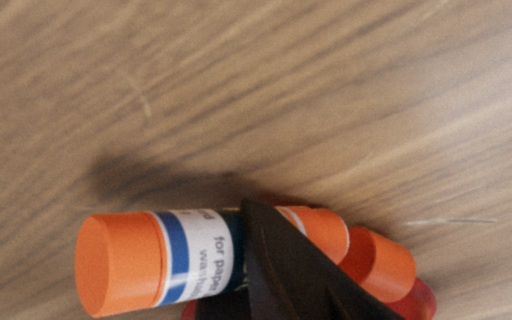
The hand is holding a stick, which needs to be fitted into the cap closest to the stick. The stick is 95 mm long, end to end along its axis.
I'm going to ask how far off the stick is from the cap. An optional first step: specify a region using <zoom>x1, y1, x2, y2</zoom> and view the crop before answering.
<zoom>140, 60, 400, 320</zoom>
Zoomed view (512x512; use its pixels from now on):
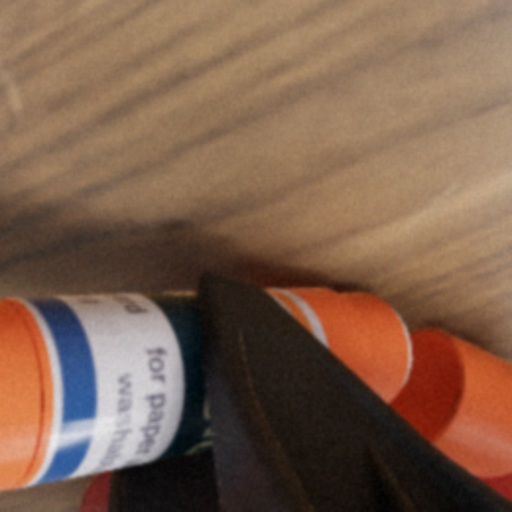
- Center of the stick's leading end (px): [372, 349]
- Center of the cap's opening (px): [415, 387]
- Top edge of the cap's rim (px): [435, 333]
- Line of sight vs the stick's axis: 39°
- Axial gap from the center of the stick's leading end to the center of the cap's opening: 12 mm
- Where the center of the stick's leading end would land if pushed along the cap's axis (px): [414, 366]
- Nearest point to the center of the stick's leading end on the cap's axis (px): [373, 369]
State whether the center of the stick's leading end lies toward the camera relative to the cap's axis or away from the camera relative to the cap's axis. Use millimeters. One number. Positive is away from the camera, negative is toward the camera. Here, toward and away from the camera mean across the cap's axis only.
+2
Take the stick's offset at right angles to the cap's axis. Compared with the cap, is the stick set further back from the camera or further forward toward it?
Further back
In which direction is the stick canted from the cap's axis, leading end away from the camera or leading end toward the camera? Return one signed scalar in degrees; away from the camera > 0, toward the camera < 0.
+13
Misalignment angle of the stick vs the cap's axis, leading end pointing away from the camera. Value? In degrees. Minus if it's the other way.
+13
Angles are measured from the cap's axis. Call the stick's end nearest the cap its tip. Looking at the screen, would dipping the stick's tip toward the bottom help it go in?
Yes
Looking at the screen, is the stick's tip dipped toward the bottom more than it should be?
No
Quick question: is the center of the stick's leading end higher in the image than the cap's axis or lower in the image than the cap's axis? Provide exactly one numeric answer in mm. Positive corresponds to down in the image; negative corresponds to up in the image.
-4
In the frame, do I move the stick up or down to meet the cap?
down
